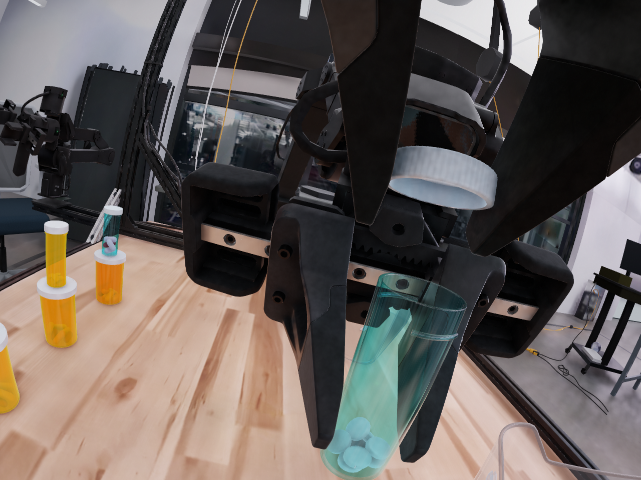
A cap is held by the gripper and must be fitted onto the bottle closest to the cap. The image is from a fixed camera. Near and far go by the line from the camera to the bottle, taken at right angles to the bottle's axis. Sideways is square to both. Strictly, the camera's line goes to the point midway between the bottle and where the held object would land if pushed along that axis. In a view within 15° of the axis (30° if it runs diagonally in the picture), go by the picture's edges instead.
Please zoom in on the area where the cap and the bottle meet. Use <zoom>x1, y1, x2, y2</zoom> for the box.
<zoom>310, 110, 540, 340</zoom>
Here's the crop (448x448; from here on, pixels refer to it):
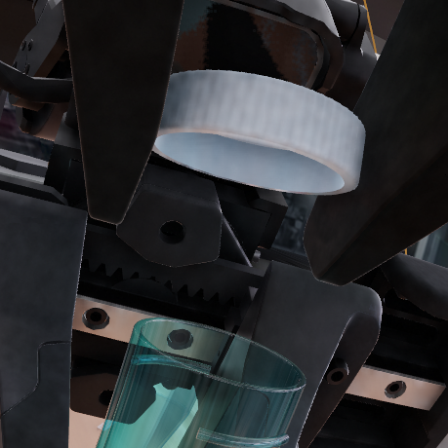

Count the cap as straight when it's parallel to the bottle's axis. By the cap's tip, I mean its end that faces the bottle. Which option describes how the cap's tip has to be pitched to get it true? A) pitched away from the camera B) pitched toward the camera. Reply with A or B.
A

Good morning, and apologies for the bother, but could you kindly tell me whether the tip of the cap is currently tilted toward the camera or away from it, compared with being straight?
Toward

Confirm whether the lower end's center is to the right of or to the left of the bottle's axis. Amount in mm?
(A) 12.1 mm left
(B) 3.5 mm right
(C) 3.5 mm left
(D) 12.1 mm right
C

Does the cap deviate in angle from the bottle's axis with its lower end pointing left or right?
right

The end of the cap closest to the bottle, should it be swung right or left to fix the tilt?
It should be swung left.
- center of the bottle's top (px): (221, 349)
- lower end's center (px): (248, 164)
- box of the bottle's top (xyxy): [134, 316, 306, 389]
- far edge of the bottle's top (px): (226, 330)
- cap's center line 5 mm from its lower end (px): (256, 124)
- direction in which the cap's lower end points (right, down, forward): [-0.24, 0.97, 0.01]
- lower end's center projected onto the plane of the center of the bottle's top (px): (194, 343)
